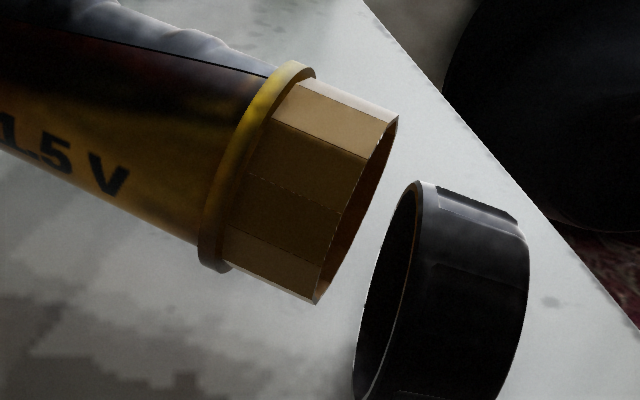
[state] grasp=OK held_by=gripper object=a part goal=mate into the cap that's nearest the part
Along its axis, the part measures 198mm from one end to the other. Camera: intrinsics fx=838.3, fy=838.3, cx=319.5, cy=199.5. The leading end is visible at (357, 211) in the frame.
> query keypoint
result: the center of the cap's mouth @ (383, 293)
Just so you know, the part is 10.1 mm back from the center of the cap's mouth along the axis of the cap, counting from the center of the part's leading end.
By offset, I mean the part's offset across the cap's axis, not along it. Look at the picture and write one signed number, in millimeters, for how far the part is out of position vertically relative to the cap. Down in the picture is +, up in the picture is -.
-16.1 mm
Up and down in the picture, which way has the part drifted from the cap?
Up
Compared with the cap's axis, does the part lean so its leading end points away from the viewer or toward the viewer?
Toward
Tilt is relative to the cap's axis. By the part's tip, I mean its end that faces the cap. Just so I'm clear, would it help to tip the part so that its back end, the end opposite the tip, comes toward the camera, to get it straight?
Yes
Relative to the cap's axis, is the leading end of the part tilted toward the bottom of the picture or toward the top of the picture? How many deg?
9° down
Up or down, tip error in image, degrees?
Down 9°
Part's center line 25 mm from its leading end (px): (255, 166)
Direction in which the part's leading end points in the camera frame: [0.90, 0.40, -0.15]
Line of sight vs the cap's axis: 81°
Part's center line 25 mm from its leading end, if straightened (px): (247, 181)
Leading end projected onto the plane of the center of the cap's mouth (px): (400, 223)
